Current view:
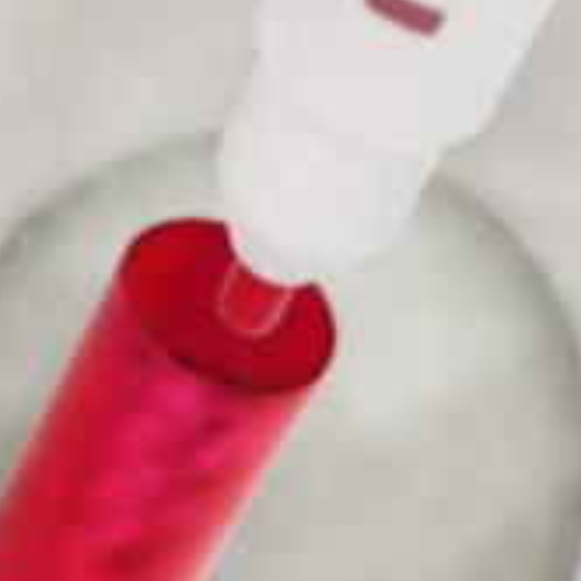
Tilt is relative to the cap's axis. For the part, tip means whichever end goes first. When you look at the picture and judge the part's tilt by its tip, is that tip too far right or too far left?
The tip is too far right.
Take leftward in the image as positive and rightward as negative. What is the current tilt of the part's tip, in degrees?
-2°
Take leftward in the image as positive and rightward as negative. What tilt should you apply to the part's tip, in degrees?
2°
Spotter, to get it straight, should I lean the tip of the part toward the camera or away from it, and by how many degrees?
Toward the camera, 6°
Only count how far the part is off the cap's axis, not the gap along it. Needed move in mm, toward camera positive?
-6.0 mm
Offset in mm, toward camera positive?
6.0 mm
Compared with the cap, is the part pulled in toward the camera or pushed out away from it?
Pulled in
